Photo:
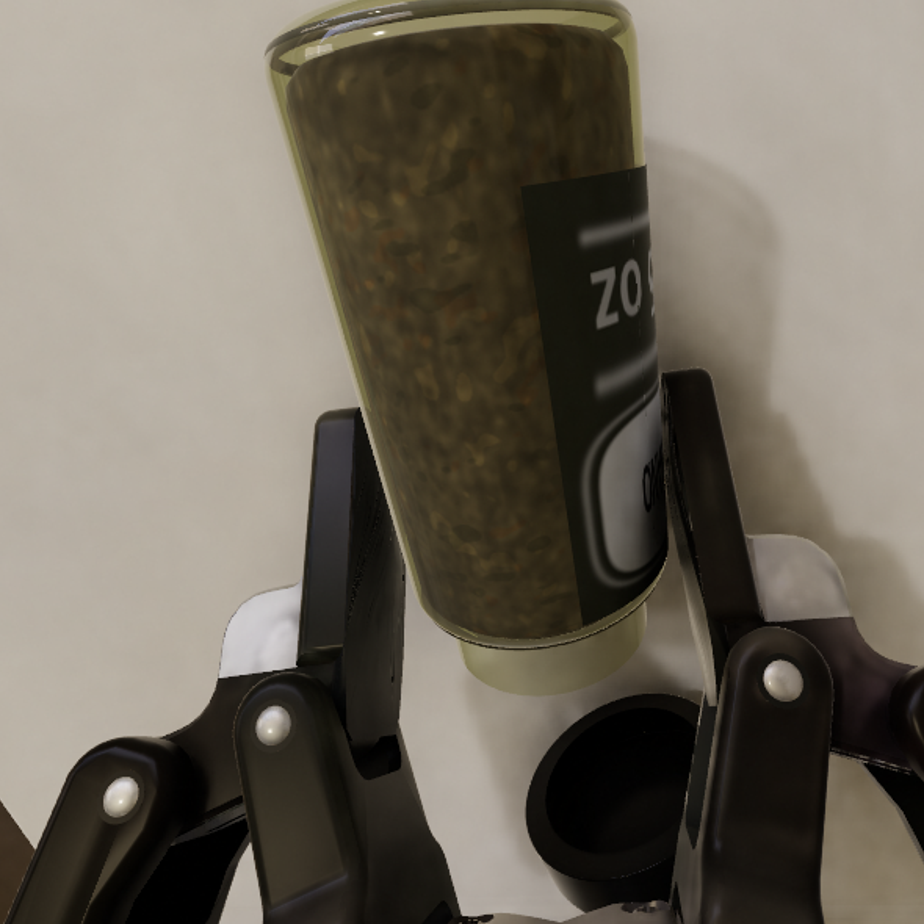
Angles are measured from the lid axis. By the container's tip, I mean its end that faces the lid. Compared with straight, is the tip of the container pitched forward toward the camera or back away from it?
The tip is pitched back away from the camera.
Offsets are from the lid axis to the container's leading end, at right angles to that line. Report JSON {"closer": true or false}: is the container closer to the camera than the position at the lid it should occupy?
{"closer": true}
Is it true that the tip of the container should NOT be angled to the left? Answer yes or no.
yes
